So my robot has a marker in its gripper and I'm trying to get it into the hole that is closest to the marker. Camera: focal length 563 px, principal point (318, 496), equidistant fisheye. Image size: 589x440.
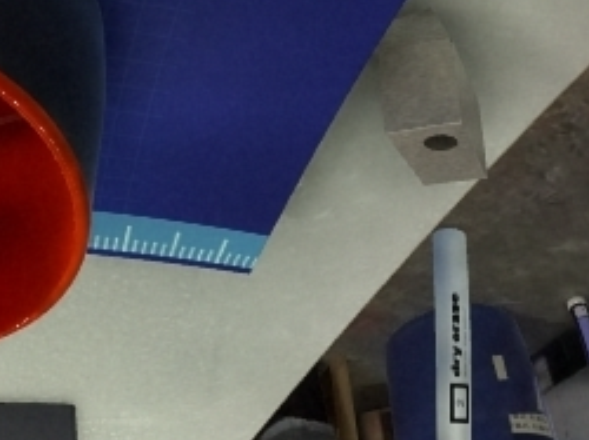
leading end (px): (448, 234)
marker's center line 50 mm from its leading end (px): (453, 392)
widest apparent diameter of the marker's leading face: 33 px
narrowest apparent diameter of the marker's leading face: 13 px
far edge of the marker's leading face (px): (449, 240)
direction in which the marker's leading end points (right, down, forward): [0.01, -1.00, -0.05]
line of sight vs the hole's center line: 61°
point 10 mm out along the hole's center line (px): (443, 169)
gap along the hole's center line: 33.7 mm
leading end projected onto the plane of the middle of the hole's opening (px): (441, 140)
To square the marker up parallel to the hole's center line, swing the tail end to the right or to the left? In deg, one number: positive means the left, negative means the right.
0
